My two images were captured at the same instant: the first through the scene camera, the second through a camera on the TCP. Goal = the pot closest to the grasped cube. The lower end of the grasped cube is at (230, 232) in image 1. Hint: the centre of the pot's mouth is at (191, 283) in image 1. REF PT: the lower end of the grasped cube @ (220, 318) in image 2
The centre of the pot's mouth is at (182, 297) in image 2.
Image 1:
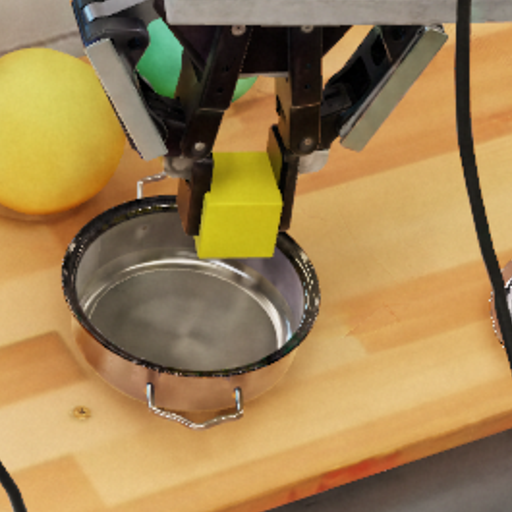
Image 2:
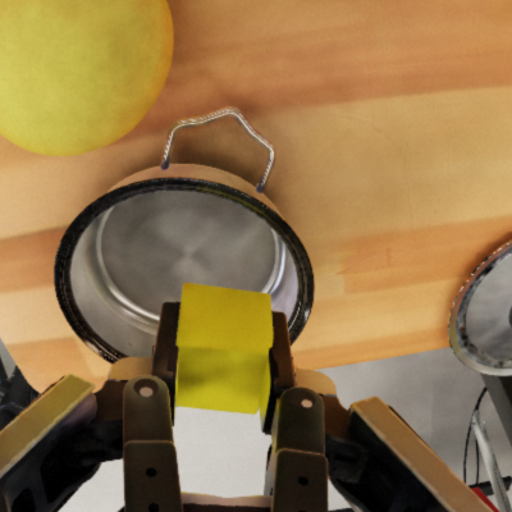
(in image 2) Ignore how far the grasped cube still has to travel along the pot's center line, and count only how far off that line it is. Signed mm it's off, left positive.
-15 mm
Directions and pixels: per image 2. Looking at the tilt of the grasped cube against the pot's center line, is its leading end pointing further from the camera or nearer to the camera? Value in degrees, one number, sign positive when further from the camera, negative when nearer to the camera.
-0.9
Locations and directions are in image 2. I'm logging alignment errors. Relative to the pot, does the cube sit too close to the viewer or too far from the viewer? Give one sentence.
It sits too close to the viewer.
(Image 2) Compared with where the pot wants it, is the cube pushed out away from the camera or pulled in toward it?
Pulled in
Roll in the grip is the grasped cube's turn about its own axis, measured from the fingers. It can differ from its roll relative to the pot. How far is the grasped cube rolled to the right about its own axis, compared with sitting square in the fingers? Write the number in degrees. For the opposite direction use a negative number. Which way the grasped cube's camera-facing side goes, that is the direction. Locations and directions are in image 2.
+3.2
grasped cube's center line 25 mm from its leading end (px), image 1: (238, 184)
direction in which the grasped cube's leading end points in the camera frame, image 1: [-0.12, 0.67, 0.73]
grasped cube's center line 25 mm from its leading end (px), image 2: (219, 372)
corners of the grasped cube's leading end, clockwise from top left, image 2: (183, 280), (271, 292), (254, 352), (175, 343)
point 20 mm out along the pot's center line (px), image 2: (177, 333)
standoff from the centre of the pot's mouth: 19 mm
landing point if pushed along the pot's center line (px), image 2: (222, 285)
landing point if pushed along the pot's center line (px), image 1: (224, 267)
